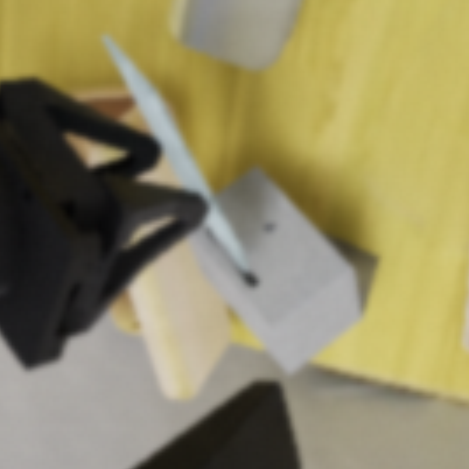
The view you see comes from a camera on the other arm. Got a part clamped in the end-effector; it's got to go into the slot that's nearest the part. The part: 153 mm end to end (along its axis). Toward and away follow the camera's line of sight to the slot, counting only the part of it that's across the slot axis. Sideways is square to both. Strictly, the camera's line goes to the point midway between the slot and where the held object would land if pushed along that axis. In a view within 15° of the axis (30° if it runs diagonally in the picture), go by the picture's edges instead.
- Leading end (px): (223, 241)
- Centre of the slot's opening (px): (230, 256)
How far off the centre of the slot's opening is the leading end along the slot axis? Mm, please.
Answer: Hard to tell at this size: about 0 to 41 mm. A closer look would help.
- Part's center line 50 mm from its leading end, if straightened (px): (204, 186)
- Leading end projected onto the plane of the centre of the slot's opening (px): (228, 254)
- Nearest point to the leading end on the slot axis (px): (225, 243)
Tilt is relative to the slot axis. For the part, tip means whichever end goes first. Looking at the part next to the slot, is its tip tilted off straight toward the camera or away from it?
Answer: Its tip is tilted off away from the camera.
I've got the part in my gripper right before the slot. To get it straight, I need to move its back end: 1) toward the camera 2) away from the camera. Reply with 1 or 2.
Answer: 2
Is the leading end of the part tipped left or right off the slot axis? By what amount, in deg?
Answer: Right, 5°
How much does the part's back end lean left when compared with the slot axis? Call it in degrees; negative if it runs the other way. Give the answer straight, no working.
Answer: 5
